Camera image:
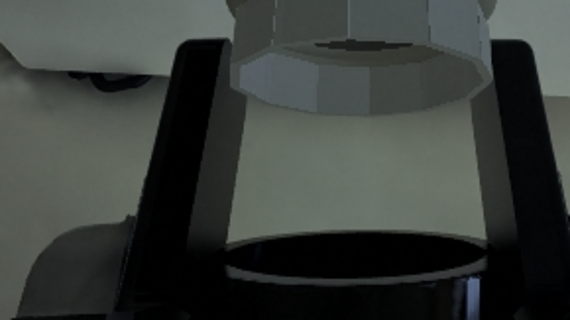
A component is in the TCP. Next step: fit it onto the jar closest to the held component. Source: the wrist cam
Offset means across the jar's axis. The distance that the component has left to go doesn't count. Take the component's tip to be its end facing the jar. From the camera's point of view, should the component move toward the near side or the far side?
Toward the near side.
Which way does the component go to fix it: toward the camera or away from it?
Toward the camera, 8.6 mm.
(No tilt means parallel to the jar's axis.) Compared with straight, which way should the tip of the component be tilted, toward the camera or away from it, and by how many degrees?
Away from the camera, 12°
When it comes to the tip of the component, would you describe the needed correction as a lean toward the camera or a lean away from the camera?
Away
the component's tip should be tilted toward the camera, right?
no
